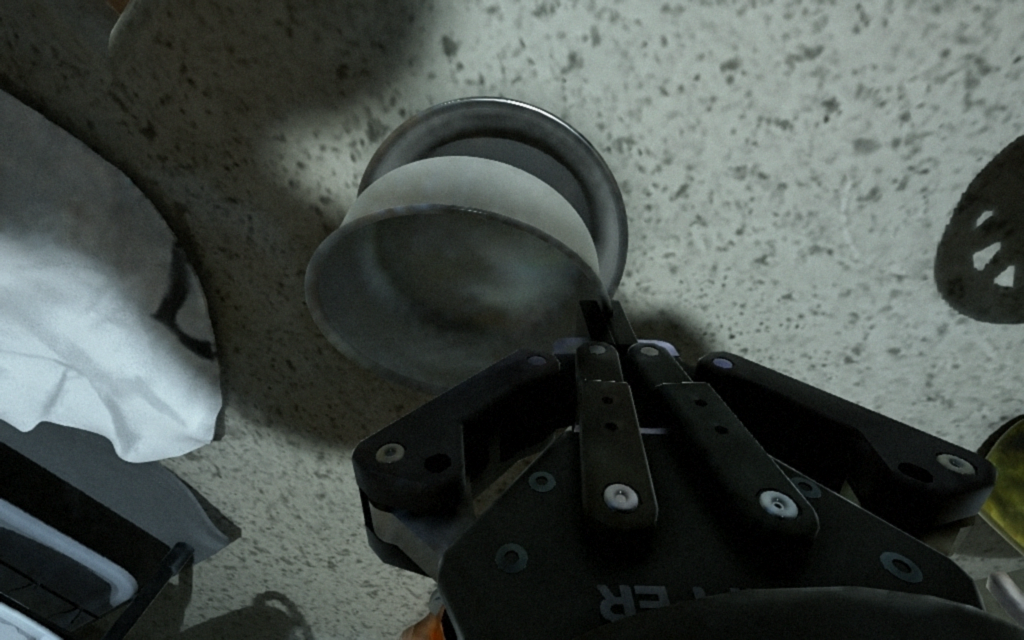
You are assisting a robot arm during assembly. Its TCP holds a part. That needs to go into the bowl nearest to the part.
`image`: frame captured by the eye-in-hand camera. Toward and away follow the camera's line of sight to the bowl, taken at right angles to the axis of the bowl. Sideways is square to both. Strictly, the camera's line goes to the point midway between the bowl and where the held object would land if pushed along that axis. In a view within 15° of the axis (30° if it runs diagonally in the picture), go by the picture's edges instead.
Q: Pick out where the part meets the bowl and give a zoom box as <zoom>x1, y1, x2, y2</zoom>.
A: <zoom>260, 0, 790, 530</zoom>
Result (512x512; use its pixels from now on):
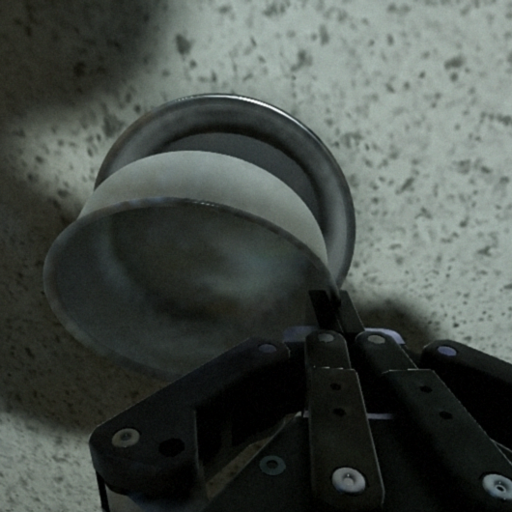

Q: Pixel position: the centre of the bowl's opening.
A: (220, 242)

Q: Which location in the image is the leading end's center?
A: (207, 244)

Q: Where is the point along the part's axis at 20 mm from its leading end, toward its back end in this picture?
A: (201, 277)

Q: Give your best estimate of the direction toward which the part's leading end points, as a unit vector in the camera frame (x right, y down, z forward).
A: [0.07, -0.78, 0.62]

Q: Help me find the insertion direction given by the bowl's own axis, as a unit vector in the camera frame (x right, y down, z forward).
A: [0.09, -0.48, 0.87]

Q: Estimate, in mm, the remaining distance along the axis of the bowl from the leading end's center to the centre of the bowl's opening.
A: 23.6 mm

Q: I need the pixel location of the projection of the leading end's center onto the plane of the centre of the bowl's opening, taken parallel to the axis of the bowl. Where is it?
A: (215, 227)

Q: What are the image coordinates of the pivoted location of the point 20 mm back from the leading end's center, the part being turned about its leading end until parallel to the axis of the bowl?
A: (199, 261)

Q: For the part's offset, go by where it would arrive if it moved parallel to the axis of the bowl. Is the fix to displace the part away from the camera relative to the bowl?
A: Yes

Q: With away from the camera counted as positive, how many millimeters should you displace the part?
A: 5.8 mm

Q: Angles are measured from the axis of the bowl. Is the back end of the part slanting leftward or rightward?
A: It slants rightward.

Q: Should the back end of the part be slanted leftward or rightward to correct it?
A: It should be slanted leftward.

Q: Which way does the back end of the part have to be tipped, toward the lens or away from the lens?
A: Toward the lens

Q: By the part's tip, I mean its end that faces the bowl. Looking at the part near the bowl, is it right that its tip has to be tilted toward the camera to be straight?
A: No
